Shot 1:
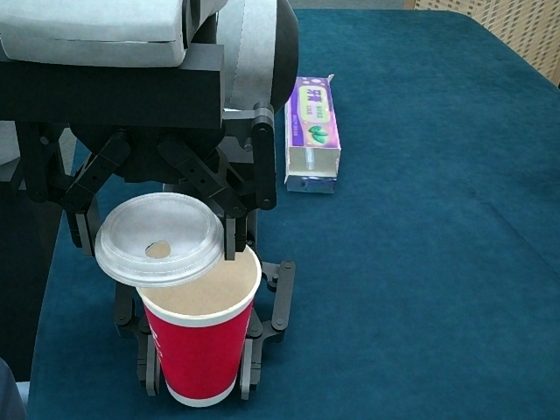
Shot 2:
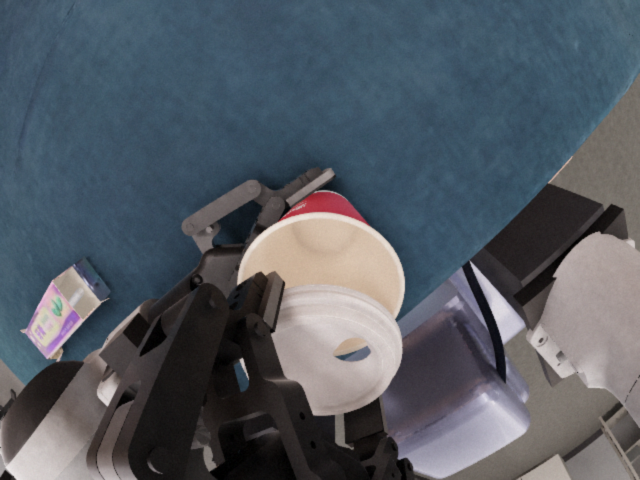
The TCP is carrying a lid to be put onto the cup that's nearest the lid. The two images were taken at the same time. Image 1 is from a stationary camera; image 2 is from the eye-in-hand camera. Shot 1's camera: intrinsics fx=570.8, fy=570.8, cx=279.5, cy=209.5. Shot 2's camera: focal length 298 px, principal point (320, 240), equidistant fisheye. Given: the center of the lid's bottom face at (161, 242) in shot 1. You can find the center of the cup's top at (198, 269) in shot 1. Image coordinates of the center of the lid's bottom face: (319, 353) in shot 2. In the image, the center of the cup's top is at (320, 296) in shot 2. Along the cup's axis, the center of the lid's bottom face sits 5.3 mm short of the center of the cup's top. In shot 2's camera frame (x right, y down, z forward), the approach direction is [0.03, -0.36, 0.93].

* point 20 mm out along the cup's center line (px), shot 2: (319, 322)
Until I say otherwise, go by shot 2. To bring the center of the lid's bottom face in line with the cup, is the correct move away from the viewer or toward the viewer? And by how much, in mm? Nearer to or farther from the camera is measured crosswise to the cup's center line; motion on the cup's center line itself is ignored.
toward, 31 mm
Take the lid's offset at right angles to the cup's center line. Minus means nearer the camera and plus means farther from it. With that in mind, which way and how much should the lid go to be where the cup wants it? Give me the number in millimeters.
-31 mm
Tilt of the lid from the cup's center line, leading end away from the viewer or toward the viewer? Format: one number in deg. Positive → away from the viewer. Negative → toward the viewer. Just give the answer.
-1
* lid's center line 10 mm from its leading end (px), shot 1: (160, 230)
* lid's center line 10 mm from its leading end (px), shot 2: (319, 367)
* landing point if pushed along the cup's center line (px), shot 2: (320, 346)
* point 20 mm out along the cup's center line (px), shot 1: (198, 246)
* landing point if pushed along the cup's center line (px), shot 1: (162, 248)
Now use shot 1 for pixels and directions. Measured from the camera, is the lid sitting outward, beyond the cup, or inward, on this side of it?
Outward
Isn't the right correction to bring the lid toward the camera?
Yes
